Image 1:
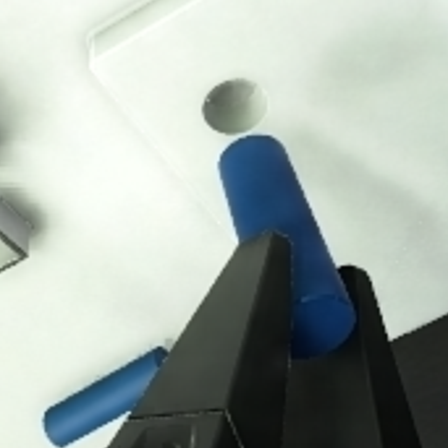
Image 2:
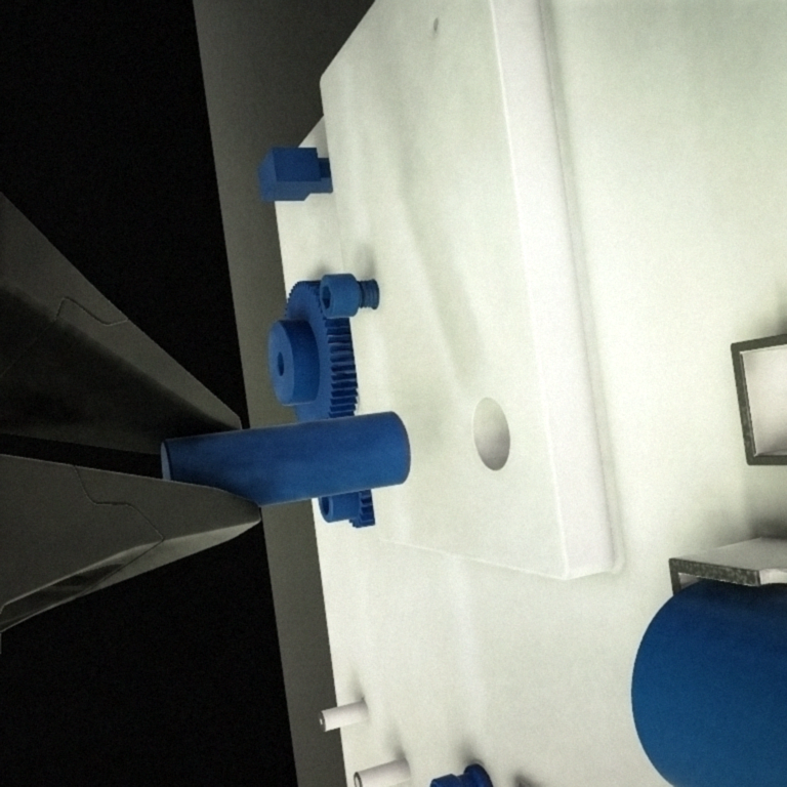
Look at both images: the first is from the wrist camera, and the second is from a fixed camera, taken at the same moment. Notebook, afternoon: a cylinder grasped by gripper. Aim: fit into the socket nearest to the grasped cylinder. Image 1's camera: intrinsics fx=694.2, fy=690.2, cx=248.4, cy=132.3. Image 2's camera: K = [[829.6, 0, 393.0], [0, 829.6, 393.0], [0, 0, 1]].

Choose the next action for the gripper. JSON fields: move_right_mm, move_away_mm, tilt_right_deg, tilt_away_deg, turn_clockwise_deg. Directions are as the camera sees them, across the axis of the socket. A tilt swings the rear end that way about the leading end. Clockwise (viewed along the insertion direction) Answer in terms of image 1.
{"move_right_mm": -0.1, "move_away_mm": 0.1, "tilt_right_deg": -2, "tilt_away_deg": 1, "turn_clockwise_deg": 0}
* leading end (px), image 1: (252, 162)
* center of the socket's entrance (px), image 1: (235, 107)
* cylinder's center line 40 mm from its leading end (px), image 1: (297, 290)
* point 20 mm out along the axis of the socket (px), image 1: (249, 154)
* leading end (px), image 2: (397, 447)
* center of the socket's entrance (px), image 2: (489, 433)
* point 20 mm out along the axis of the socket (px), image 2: (411, 445)
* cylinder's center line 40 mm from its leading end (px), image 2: (213, 473)
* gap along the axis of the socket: 23 mm
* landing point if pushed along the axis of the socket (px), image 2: (489, 434)
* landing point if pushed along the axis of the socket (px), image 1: (236, 107)
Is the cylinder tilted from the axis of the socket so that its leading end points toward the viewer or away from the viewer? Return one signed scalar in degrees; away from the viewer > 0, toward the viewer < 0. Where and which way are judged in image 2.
-2
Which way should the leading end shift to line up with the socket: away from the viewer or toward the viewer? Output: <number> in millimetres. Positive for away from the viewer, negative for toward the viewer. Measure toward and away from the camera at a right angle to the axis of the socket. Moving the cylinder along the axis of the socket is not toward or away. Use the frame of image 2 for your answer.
0
